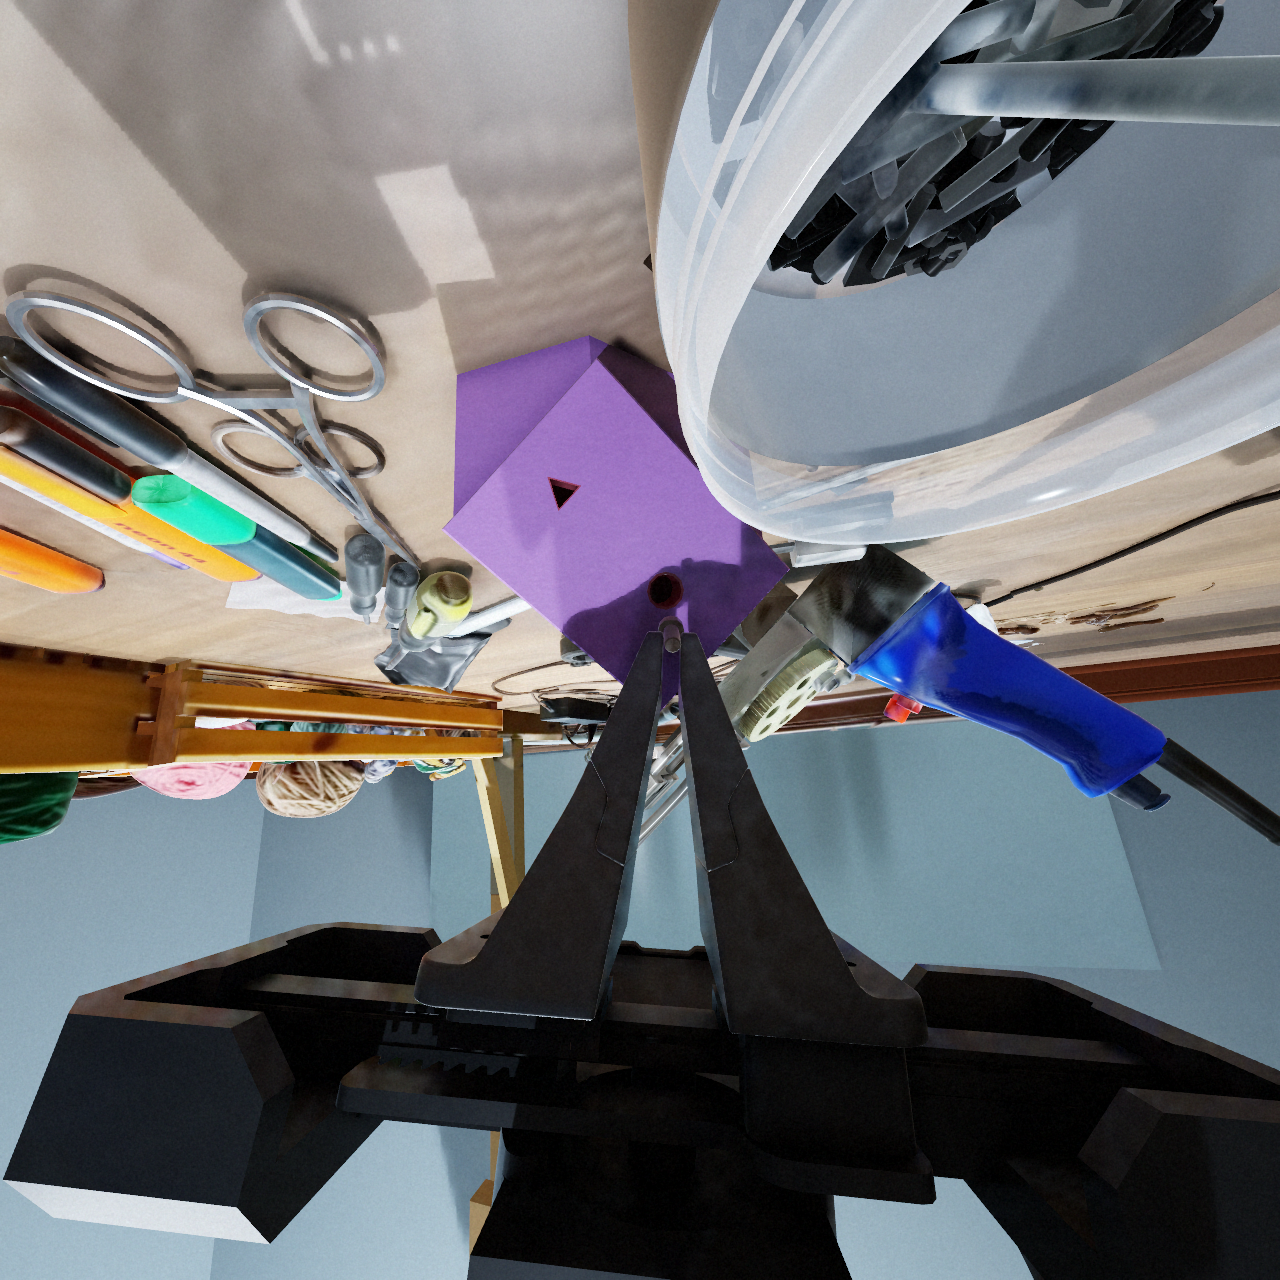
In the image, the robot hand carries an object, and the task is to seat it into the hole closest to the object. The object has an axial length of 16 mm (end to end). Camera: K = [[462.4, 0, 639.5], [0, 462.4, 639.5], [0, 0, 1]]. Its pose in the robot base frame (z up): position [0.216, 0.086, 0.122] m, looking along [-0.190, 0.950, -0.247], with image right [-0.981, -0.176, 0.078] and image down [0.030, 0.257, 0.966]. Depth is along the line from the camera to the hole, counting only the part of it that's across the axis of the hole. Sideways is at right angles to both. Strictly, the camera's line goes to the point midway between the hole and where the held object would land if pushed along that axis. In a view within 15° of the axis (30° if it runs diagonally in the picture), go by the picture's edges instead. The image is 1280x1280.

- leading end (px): [670, 627]
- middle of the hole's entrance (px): [665, 590]
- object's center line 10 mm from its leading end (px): [671, 637]
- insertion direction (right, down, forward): [-0.19, -0.18, 0.96]
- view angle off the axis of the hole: 15 degrees
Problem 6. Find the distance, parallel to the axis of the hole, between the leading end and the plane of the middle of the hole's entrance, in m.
Can't tell exactly when looking along the axis: roughly 0.0000 to 0.0130 m. A look from the side would settle it.
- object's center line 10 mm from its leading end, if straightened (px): [681, 633]
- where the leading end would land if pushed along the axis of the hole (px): [661, 621]
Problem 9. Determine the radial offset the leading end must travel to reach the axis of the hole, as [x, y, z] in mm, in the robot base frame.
[-1.1, -3.8, -8.1]
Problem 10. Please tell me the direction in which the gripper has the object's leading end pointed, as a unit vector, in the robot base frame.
[-0.22, 0.83, -0.51]
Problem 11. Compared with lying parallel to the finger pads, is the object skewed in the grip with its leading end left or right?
left
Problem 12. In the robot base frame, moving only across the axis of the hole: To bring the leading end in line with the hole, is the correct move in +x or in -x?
-x
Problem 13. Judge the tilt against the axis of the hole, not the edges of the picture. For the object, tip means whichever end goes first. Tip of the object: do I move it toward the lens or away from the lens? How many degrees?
Toward the lens, 9°
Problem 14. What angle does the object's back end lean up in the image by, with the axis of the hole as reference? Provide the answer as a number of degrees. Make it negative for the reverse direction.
-11
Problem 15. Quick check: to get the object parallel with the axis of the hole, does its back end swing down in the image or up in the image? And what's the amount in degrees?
up, 11 degrees
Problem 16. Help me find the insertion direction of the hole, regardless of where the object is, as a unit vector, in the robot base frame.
[0.00, 0.90, -0.43]
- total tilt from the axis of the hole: 14 degrees
